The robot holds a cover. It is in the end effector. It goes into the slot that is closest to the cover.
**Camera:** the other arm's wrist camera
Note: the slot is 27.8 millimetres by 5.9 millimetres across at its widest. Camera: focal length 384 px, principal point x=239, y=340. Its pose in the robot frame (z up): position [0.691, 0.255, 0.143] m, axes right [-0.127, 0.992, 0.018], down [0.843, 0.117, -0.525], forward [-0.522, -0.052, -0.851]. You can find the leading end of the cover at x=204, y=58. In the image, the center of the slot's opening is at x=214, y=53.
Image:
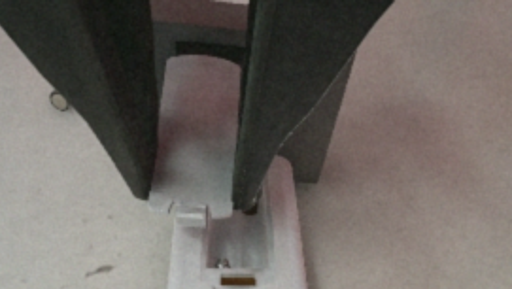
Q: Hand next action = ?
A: Tilt the cover's tail end 16 deg toward the viewer, pivoting on its leading end. Move the cover 3.0 mm to the right and 1.2 mm away from the viewer. Then slide it straight in.
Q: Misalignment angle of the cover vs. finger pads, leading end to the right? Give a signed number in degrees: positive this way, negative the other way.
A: 0
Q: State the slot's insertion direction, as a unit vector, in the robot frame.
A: [-0.99, -0.12, 0.00]
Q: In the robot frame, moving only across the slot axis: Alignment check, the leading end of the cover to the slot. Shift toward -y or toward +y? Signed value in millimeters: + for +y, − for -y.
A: 2.7
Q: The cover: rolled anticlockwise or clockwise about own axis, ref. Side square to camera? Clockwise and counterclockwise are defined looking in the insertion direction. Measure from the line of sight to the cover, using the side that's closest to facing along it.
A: Anticlockwise
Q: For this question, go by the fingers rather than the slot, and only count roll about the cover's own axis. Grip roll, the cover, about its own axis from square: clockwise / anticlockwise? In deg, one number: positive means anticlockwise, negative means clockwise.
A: 1
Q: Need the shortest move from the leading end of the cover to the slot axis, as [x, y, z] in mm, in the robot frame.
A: [-0.3, 2.7, -1.7]
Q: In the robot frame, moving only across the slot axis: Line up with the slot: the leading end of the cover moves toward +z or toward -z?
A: -z
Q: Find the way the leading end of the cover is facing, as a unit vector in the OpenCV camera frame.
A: [0.05, -0.96, 0.27]
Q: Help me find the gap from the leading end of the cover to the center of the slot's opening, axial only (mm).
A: 8.7 mm
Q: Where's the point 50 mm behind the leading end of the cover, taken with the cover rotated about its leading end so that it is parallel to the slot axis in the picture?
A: x=194, y=143
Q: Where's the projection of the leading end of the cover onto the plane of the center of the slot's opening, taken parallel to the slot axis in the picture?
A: x=206, y=47
